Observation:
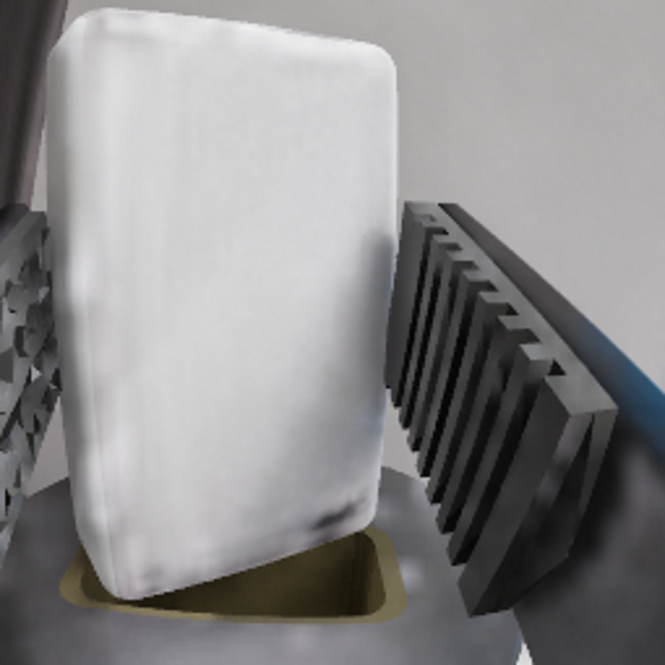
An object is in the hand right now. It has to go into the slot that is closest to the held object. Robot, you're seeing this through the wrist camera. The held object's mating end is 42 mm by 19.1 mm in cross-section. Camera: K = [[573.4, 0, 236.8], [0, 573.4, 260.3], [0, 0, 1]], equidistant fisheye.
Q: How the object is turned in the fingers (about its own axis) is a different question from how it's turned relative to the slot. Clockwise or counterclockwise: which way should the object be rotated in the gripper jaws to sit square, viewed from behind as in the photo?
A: Clockwise
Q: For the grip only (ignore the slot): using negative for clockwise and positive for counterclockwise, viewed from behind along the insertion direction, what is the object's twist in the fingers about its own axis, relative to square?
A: 25.7°
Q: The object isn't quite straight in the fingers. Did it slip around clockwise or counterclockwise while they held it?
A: It slipped around counterclockwise, 25.7 degrees.
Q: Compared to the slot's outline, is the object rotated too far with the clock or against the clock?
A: against
